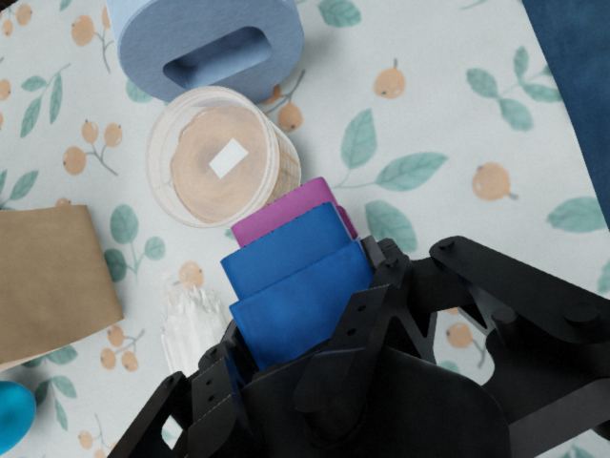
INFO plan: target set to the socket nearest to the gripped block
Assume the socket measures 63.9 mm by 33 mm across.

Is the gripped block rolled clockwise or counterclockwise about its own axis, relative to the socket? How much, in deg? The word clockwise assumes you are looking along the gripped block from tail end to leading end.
clockwise, 3°

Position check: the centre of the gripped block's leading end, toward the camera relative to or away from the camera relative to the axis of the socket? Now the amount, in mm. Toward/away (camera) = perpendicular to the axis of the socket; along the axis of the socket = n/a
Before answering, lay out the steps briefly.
Leading end at (278, 203), socket at (218, 61)
Gap along the axis ≈ 91.8 mm
Pushed straight in, it lands at (239, 53)
Its miss has a component of 3.7 px toward the camera
Scale that way ≈ 1.11 px/mm
Offset = 3.7 / 1.11 = 3.3 mm
Answer: toward, 3.3 mm

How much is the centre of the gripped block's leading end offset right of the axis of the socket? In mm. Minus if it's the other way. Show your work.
Leading end at (278, 203), socket at (218, 61)
Gap along the axis ≈ 91.8 mm
Pushed straight in, it lands at (239, 53)
Its miss has a component of 21.6 px right
Scale that way ≈ 1.71 px/mm
Offset = 21.6 / 1.71 = 12.6 mm
Answer: 12.6

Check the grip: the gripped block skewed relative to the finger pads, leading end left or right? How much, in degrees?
0°

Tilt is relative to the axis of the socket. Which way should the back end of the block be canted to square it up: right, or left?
It should be canted left.

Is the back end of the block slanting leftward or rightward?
It slants rightward.

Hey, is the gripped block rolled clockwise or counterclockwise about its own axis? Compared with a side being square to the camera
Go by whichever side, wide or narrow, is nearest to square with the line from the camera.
counterclockwise
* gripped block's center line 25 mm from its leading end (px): (298, 243)
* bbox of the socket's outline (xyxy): [162, 26, 272, 89]
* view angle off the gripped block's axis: 79°
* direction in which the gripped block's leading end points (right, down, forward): [-0.46, -0.89, 0.09]
